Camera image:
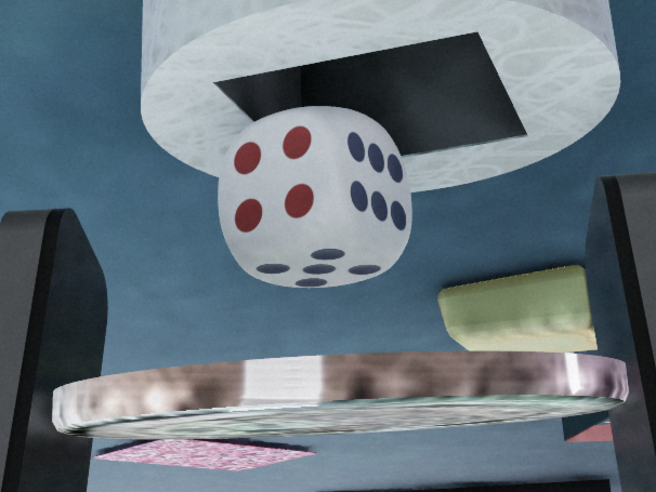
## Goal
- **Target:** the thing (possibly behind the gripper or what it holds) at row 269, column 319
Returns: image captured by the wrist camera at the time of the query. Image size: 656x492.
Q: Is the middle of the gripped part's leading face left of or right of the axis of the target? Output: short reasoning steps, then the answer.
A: Leading end at [341, 383], target at [319, 269]
Gap along the axis ≈ 15.0 mm
Pushed straight on, it lands at [335, 250]
Its miss has a component of 17.2 px right
Scale that way ≈ 8.76 px/mm
Offset = 17.2 / 8.76 = 2.0 mm
So: Right
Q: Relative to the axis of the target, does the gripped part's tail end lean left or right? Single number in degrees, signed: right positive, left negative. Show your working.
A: Leading end at [341, 383]
10 mm back along its center line: [345, 481]
If it were straight, that would be at [346, 480]
The difference has a component of 0.6 px left
At about 9.63 px/mm, that's 0.6 / 9.63 = 0.1 mm
Its tail end leans asin(0.1 / 10) = 1° that way, so its leading end points right
So: -1
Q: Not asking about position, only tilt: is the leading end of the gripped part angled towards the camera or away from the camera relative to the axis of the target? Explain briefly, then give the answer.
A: If it were straight, the gripped part would be seen about 78° from end-on
It's seen about 85° from end-on
Its tail end leans 85 - 78 = 7° away from the camera, so its leading end points towards the camera
So: Towards
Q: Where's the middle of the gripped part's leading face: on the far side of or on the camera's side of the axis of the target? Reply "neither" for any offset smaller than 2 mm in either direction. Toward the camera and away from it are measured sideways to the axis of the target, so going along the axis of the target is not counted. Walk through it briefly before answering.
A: Leading end at [341, 383], target at [319, 269]
Gap along the axis ≈ 15.0 mm
Pushed straight on, it lands at [335, 250]
Its miss has a component of 18.5 px towards the camera
Scale that way ≈ 2.69 px/mm
Offset = 18.5 / 2.69 = 6.9 mm
So: Camera's side
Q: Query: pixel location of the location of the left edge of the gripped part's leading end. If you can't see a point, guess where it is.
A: [59, 397]
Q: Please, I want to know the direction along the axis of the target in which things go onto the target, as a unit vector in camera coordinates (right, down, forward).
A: [-0.06, -0.91, 0.41]
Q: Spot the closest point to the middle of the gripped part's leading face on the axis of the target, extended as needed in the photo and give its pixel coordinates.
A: [324, 398]
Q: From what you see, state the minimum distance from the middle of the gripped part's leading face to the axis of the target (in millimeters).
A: 7.2 mm
